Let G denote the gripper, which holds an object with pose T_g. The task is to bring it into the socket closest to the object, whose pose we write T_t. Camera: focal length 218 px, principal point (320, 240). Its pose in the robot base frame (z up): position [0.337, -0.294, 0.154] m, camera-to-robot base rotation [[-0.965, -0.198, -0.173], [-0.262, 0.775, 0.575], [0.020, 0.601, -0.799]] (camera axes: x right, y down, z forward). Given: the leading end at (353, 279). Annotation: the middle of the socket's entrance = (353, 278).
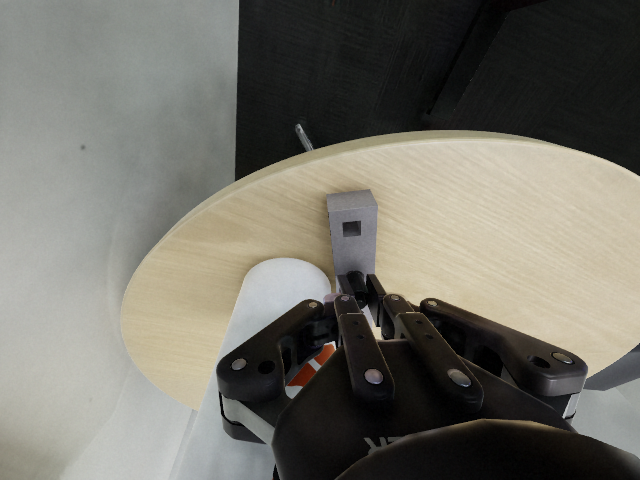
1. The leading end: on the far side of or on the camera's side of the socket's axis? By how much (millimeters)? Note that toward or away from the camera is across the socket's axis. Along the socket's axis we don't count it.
4.0 mm to the camera's side
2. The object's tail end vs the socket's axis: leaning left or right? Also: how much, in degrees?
1 degree right
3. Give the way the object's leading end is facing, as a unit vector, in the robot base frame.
[-0.04, 0.12, -0.99]
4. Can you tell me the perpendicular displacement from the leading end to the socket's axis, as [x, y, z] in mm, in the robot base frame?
[-2.2, 3.4, 0.0]
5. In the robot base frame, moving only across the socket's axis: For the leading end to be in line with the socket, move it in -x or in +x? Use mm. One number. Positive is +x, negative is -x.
-2.2
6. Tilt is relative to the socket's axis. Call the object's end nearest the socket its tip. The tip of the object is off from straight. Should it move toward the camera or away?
toward
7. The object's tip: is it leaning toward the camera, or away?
away
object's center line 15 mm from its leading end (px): (356, 292)
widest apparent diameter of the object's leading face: 19 px
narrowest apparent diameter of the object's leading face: 15 px
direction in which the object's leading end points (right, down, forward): [-0.02, -0.50, 0.87]
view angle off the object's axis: 41 degrees
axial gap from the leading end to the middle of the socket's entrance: 5.2 mm
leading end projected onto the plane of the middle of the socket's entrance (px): (352, 275)
